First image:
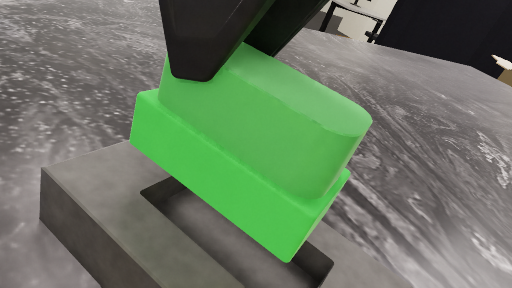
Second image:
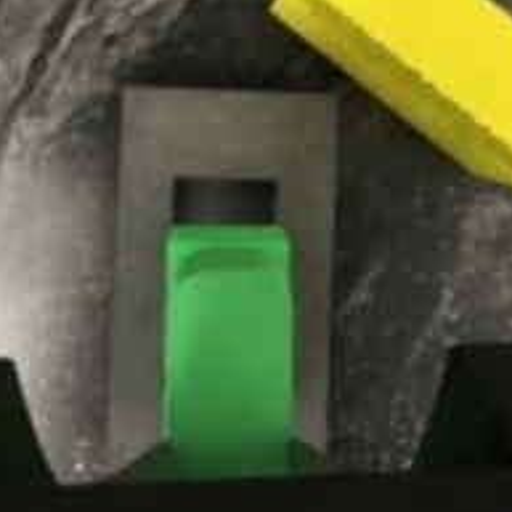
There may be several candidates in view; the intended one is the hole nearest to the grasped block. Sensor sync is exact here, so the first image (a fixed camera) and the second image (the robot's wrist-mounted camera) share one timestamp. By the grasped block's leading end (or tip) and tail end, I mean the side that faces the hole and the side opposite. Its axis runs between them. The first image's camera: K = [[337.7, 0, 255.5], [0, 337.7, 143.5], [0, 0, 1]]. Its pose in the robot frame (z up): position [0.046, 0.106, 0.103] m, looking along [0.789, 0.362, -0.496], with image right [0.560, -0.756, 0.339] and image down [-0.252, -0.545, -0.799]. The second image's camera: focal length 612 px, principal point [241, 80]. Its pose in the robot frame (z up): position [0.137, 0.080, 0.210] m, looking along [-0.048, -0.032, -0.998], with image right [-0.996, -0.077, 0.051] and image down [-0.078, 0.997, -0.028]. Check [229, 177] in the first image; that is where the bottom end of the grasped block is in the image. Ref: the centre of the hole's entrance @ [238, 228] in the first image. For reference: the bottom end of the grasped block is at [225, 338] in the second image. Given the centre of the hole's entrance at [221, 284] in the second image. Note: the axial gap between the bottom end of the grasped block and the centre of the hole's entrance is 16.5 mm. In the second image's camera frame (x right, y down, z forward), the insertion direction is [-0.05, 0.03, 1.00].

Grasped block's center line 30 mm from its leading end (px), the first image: [260, 99]
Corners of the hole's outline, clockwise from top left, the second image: [171, 176], [279, 179], [271, 393], [162, 391]
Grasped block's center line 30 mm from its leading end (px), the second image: [228, 388]
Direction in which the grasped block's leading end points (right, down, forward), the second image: [-0.05, 0.03, 1.00]
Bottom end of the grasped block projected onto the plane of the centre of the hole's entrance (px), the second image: [224, 317]
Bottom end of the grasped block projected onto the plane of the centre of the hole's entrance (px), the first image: [215, 212]
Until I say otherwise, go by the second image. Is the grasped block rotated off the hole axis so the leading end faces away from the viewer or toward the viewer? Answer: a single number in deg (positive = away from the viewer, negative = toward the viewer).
-0.1
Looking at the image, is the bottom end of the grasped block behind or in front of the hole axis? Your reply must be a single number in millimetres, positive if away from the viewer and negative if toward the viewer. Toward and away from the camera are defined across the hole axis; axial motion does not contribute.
10.1
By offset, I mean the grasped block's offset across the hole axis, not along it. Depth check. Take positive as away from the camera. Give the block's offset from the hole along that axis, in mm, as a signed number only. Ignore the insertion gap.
+10.1
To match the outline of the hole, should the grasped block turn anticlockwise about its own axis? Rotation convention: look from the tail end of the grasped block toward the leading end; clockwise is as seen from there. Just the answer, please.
No
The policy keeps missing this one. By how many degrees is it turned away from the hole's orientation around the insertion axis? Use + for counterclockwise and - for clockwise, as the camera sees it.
1.8°
